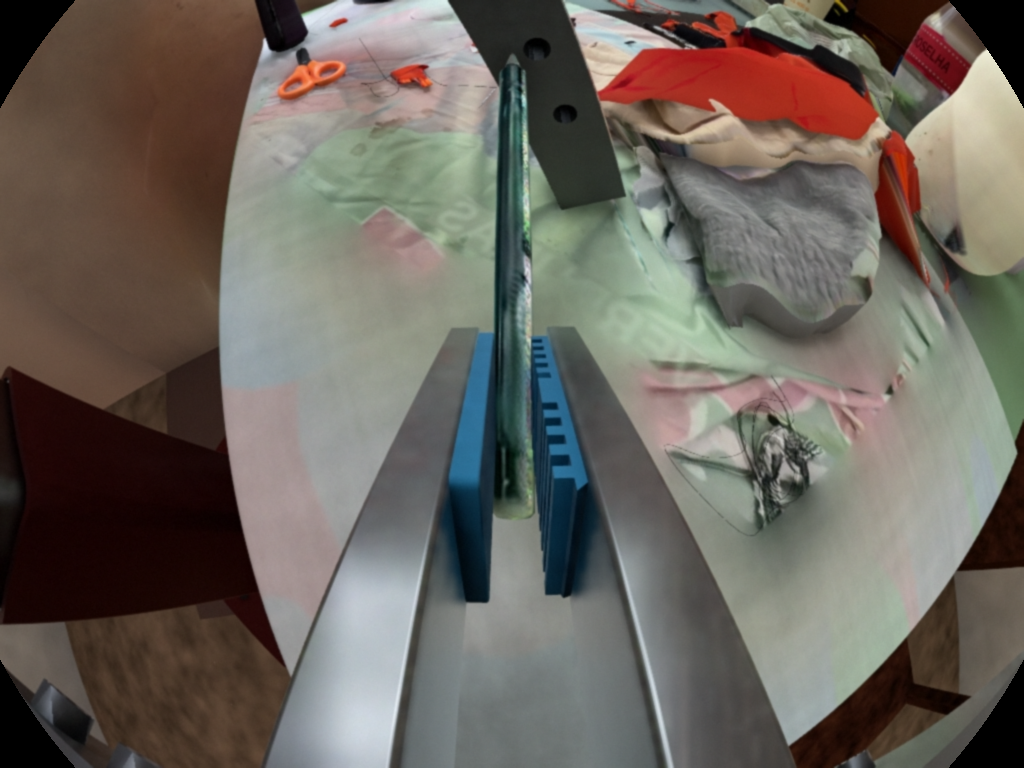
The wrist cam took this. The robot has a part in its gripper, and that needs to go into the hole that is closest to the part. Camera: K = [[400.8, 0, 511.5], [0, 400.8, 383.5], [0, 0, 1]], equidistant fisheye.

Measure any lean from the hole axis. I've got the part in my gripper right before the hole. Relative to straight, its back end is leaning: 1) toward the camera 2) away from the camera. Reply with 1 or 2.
2
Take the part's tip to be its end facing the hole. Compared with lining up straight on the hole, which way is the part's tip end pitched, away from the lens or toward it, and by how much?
Toward the lens, 8°
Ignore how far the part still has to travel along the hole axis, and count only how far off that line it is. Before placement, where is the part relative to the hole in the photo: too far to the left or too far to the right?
It's too far to the left.
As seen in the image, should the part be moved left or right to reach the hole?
Right
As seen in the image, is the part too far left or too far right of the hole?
Too far left
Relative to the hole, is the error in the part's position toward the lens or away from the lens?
Toward the lens
